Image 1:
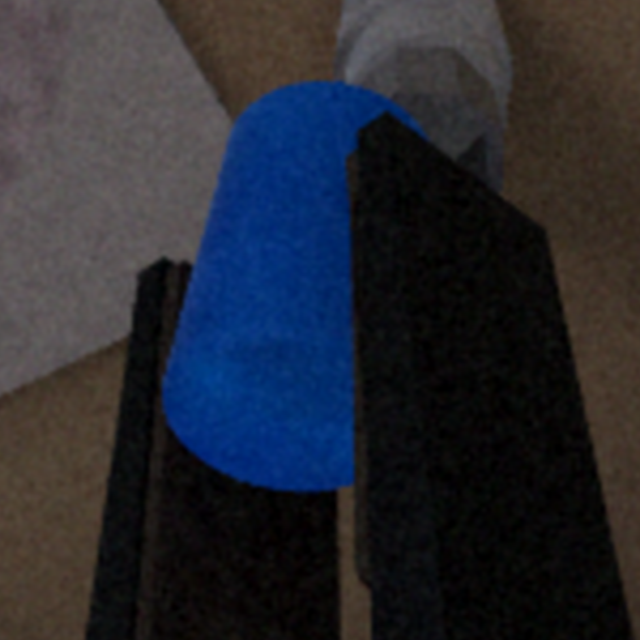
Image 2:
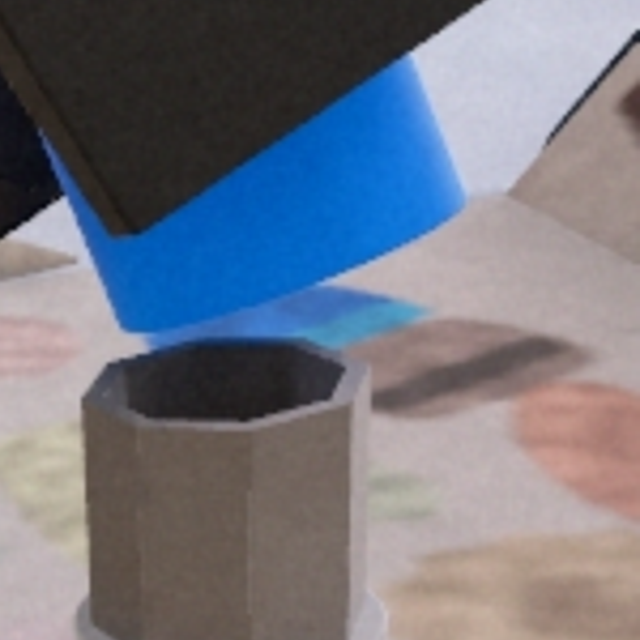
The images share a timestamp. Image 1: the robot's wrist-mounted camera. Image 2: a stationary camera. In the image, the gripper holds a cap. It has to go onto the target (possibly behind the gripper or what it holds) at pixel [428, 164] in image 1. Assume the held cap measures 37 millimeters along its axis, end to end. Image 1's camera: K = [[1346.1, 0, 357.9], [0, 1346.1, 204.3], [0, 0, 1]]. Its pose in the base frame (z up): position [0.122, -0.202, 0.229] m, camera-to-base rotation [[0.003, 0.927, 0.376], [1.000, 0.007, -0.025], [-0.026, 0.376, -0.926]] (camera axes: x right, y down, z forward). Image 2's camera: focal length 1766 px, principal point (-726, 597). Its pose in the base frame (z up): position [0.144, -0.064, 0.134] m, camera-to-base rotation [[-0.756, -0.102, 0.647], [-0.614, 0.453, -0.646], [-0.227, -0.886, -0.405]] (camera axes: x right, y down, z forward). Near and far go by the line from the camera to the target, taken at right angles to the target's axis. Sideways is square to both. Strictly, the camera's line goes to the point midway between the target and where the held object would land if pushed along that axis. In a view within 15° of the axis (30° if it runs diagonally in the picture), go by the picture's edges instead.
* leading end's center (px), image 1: (331, 164)
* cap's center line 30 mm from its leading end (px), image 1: (295, 363)
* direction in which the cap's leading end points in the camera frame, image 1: [0.10, -0.67, 0.74]
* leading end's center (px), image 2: (286, 267)
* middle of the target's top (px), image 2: (222, 381)
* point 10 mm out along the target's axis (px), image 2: (221, 250)
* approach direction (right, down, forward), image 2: [0.23, 0.89, 0.41]
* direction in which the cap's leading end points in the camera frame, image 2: [0.43, 0.90, 0.11]
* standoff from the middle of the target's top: 4.8 mm
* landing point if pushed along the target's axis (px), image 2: (286, 327)
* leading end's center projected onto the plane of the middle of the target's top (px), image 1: (332, 149)
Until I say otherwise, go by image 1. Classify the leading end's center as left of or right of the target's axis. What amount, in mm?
left, 11.3 mm
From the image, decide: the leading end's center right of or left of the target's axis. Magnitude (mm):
left, 11.3 mm
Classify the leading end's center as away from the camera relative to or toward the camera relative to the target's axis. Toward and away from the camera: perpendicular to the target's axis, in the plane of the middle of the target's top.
toward
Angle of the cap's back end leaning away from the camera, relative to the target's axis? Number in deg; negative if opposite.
+20
